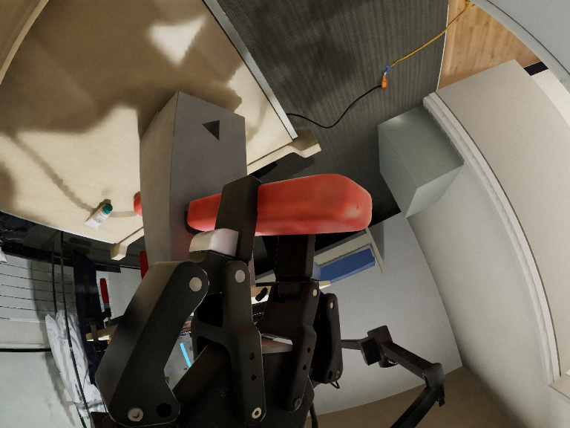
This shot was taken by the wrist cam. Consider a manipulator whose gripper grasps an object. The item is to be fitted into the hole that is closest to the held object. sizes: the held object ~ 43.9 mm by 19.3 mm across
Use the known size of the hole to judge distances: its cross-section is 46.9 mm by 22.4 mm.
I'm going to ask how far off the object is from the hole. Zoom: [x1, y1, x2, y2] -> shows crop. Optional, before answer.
[160, 50, 430, 320]
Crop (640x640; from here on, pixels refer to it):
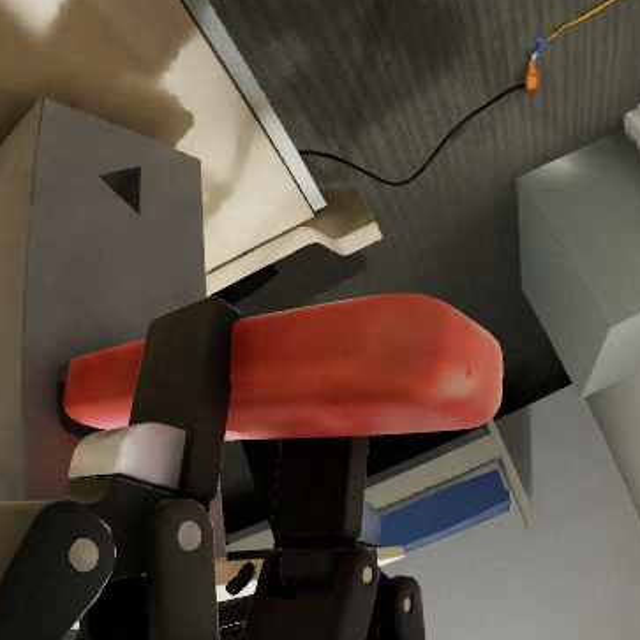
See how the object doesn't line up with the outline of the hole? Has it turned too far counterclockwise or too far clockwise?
clockwise
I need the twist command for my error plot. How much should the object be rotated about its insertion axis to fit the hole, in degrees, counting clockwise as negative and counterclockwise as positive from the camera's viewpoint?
8°
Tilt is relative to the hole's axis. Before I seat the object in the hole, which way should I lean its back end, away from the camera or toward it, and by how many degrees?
Away from the camera, by 5 degrees.
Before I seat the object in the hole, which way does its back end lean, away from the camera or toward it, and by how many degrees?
Toward the camera, by 5 degrees.
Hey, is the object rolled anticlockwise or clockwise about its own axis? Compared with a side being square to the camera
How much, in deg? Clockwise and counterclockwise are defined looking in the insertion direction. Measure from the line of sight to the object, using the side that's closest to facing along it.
17° clockwise
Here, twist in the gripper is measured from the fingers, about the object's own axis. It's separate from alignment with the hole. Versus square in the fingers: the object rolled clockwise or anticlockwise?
anticlockwise
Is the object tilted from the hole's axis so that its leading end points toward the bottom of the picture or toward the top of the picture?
up
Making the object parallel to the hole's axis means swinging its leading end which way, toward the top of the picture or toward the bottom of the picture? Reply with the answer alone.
down
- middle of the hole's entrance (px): (128, 401)
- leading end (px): (132, 401)
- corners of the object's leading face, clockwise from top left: (70, 349), (195, 384), (188, 446), (58, 420)
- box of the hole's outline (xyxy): [56, 359, 191, 440]
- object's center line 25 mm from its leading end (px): (183, 395)
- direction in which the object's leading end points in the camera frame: [-0.73, 0.08, 0.68]
